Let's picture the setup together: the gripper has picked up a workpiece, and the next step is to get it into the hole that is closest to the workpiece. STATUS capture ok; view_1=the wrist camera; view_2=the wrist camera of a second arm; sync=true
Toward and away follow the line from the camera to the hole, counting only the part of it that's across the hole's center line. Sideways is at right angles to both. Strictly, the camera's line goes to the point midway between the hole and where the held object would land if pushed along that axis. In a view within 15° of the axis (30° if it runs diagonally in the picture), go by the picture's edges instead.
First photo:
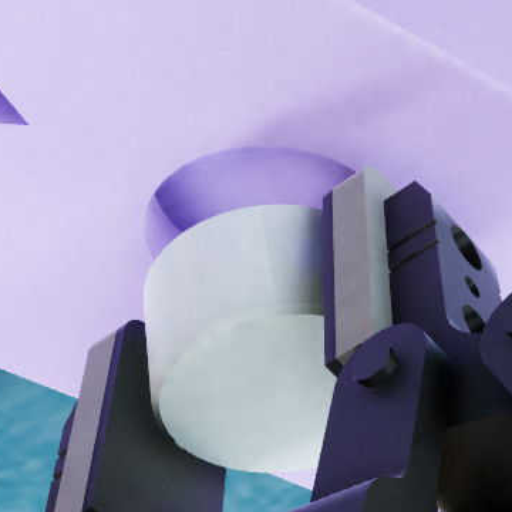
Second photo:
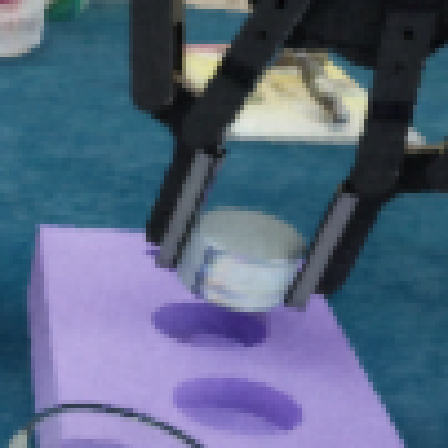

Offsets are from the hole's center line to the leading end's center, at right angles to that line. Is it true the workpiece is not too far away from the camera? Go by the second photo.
No

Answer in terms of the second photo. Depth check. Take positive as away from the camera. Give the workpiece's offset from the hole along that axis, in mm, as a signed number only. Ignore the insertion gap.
+2.7

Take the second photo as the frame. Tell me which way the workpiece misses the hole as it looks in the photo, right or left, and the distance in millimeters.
Right, 3.2 millimeters

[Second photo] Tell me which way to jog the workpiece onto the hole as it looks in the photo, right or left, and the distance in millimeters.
Left, 3.2 millimeters

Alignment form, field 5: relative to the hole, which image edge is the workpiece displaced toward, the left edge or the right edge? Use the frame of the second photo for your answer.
Right edge

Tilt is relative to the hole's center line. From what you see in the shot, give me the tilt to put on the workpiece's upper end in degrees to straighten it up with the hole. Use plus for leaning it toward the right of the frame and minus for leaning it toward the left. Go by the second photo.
-7°

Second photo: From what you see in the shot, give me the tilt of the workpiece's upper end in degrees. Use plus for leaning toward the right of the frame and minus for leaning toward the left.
7°

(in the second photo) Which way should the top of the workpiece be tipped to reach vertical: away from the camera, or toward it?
away

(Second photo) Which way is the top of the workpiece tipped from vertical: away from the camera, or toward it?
toward

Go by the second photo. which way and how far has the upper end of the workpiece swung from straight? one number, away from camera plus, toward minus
-6°
